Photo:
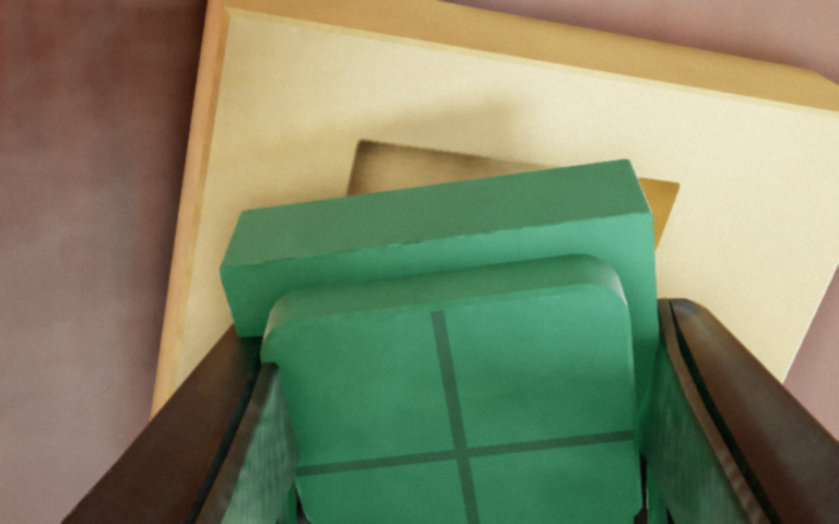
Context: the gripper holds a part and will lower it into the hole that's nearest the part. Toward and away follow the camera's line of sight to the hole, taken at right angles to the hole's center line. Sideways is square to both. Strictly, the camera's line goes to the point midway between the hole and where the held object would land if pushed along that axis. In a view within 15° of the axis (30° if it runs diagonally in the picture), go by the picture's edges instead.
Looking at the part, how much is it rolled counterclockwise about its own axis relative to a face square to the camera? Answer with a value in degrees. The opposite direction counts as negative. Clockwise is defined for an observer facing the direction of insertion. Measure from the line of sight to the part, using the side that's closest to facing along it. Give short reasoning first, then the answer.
Across its leading end, its midline runs from (282, 367) to (640, 324)
Square to the camera, that would run from (278, 351) to (640, 341)
So it's rolled about 6° counterclockwise
So: 6
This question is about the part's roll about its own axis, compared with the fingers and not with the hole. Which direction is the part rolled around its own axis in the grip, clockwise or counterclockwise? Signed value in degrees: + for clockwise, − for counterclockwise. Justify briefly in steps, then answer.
Across its leading end, its midline runs from (282, 367) to (640, 324)
Square in the fingers, that would run from (278, 347) to (639, 345)
So it's rolled about 8° counterclockwise
So: -8
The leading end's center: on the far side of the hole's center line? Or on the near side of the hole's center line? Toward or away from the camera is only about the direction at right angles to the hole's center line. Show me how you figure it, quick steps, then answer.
Leading end at (458, 346), hole at (483, 311)
Gap along the axis ≈ 21.4 mm
Pushed straight in, it lands at (406, 233)
Its miss has a component of 104.0 px to the near side
Scale that way ≈ 7.73 px/mm
Offset = 104.0 / 7.73 = 13.5 mm
So: Near side
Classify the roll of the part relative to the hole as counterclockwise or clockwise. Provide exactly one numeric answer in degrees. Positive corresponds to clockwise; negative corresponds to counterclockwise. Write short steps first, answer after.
Across its leading end, its midline runs from (282, 367) to (640, 324)
Matched to the hole, that would run from (280, 309) to (630, 382)
So it's rolled about 22° counterclockwise
So: -22
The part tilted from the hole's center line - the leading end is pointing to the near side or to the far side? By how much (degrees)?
6 deg to the far side
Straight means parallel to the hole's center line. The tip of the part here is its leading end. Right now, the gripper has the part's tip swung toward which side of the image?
Right
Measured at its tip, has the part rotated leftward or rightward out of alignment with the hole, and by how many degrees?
Rightward, 13°
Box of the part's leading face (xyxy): [239, 157, 648, 500]
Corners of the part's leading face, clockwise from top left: (239, 210), (630, 157), (648, 464), (318, 500)
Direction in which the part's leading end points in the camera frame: [0.02, -0.49, 0.87]
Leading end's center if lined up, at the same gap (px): (546, 431)
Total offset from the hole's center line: 14.0 mm
